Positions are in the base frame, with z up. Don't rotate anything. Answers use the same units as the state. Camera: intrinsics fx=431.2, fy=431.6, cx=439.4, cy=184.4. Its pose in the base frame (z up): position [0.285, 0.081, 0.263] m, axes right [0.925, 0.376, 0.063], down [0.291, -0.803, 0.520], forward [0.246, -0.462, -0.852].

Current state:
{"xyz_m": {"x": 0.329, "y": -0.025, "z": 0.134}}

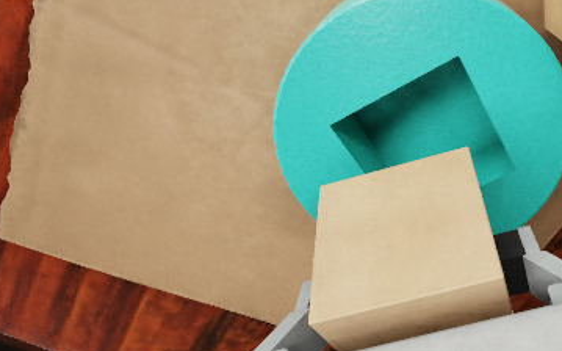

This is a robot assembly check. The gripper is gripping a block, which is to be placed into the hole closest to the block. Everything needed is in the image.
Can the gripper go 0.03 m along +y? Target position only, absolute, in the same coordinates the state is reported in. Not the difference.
{"x": 0.329, "y": 0.005, "z": 0.134}

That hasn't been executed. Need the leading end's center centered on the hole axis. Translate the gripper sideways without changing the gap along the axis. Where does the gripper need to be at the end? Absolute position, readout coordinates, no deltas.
{"x": 0.328, "y": -0.003, "z": 0.134}
